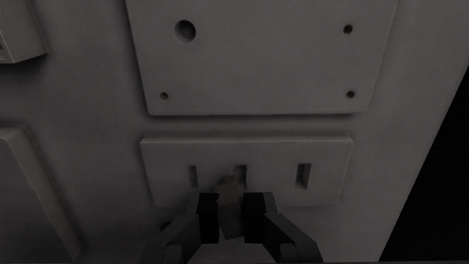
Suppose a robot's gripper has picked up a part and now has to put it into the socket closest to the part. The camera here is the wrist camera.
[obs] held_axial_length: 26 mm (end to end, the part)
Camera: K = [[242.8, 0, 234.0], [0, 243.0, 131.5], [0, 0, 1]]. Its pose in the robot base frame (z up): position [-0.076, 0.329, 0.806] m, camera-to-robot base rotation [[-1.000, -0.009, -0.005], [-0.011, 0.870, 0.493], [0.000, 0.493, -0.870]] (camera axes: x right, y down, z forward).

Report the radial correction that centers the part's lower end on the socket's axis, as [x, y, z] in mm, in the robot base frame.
[-4.0, -1.5, 0.0]
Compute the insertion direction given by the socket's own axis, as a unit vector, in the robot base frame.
[0.00, 0.00, -1.00]
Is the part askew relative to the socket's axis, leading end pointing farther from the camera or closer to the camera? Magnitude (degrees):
farther, 6°
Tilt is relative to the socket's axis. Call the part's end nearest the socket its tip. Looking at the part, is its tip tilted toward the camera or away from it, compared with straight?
away
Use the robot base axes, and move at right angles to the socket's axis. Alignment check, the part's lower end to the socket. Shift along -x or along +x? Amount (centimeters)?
-x, 0.40 cm
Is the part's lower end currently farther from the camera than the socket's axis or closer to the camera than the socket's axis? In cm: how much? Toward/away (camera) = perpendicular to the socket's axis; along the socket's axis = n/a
farther, 0.15 cm
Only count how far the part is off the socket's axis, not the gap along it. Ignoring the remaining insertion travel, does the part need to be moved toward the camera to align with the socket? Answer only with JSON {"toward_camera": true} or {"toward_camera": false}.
{"toward_camera": true}
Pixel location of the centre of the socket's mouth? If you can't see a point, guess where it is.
(238, 177)
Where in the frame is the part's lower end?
(231, 188)
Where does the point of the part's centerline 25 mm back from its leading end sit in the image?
(231, 220)
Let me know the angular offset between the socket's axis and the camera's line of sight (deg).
40°
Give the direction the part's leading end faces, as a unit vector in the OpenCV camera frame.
[-0.01, -0.40, 0.92]
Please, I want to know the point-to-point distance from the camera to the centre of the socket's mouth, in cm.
14.5 cm
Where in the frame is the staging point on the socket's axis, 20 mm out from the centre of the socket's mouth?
(239, 203)
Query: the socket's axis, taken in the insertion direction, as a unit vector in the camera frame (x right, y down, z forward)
[0.00, -0.49, 0.87]
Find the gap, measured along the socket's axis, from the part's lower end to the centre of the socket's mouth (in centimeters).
0.71 cm
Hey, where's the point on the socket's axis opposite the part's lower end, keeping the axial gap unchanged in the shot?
(238, 186)
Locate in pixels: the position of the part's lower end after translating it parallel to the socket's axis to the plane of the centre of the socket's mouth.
(232, 179)
